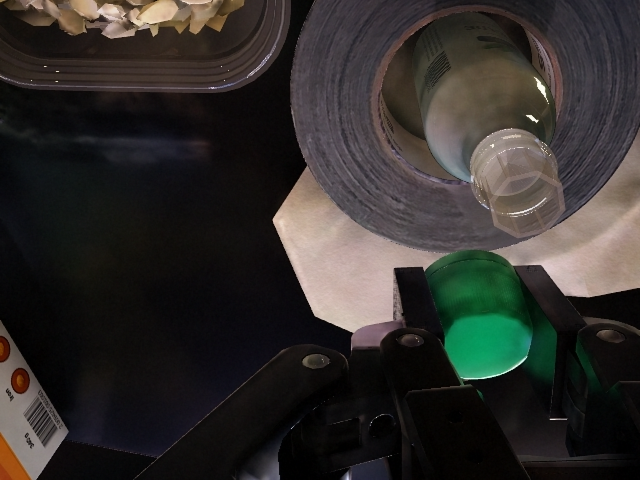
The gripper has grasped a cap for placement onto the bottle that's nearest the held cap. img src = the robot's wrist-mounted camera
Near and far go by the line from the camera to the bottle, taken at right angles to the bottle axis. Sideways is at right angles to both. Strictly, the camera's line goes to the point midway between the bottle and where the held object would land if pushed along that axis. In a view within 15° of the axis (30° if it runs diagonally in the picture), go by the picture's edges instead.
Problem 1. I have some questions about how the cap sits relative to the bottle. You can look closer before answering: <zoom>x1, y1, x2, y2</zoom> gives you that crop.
<zoom>290, 40, 620, 370</zoom>
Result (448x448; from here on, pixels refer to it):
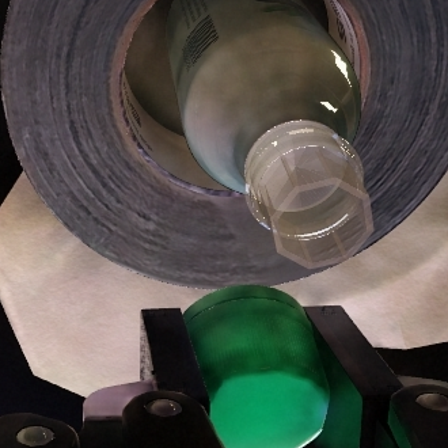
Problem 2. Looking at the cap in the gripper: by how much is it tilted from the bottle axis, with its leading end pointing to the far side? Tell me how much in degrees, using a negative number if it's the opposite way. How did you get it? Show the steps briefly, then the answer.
If it were straight, the cap would be seen about 35° from end-on
It's seen about 46° from end-on
Its rear end leans 46 - 35 = 11° to the far side, so its leading end points to the near side
=> -11
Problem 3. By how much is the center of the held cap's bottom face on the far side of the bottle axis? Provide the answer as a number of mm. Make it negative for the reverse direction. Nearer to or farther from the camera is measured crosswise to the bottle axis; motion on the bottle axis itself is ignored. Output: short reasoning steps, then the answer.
Leading end at [240, 333], bottle at [321, 224]
Gap along the axis ≈ 22.3 mm
Pushed straight on, it lands at [226, 274]
Its miss has a component of 18.4 px to the far side
Scale that way ≈ 4.16 px/mm
Offset = 18.4 / 4.16 = 4.4 mm
=> 4.4
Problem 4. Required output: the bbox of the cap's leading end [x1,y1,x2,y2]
[173, 283, 308, 378]
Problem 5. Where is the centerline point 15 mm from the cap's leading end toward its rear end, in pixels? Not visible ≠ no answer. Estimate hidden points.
[253, 393]
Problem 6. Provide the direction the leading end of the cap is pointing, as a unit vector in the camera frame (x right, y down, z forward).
[0.02, -0.65, 0.76]
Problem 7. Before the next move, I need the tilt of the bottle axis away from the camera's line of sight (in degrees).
30°
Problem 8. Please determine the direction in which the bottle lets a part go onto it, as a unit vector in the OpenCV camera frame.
[0.07, -0.50, 0.86]
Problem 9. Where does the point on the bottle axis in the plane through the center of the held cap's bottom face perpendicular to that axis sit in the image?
[347, 280]
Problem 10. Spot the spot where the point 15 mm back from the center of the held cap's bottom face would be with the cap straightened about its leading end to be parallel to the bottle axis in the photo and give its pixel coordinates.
[251, 381]
